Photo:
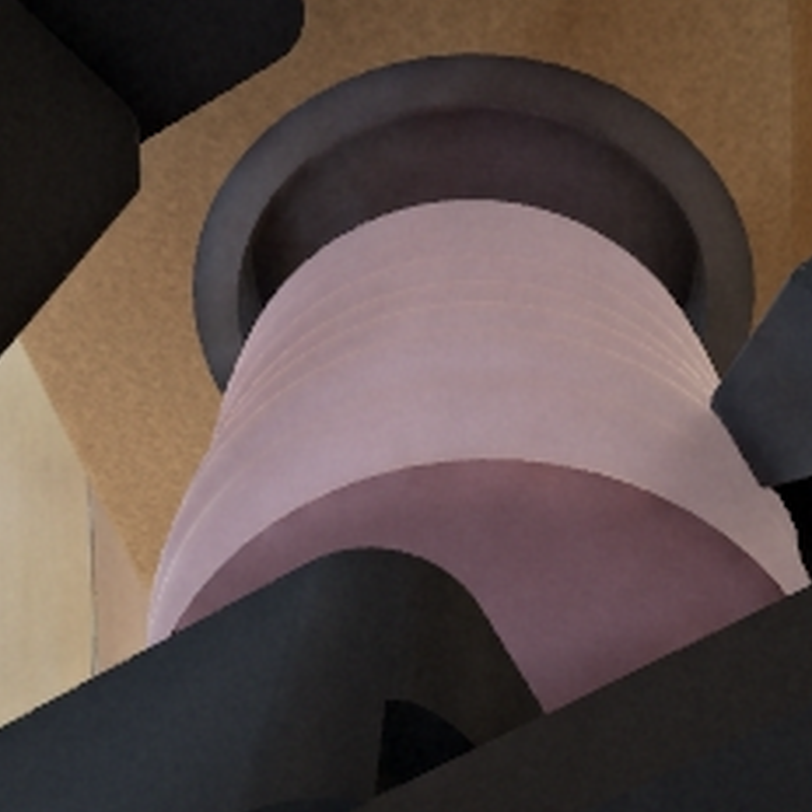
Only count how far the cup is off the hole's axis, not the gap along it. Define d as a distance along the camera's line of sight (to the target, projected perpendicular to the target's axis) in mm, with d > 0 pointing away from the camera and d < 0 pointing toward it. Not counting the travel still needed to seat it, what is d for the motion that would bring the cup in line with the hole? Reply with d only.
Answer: -8.4

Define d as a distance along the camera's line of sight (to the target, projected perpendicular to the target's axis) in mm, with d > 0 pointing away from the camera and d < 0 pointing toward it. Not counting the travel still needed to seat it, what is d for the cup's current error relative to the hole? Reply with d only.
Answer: 8.4

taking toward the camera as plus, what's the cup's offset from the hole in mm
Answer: -8.4 mm

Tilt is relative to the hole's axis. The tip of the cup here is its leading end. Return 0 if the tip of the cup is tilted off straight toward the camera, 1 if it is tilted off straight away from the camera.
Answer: 1

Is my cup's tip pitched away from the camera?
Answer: Yes.
